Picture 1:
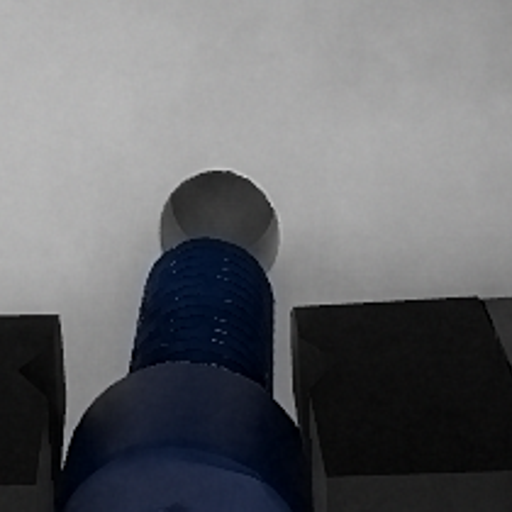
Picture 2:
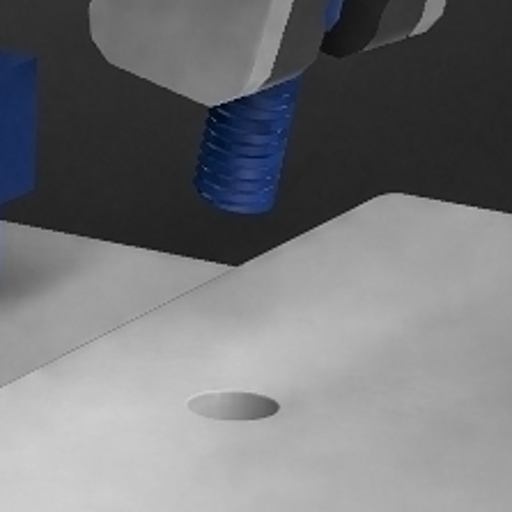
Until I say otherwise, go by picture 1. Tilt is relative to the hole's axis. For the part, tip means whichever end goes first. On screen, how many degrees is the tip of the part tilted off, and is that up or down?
12°, up
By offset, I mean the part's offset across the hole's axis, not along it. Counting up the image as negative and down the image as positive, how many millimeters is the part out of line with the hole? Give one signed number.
-0.6 mm
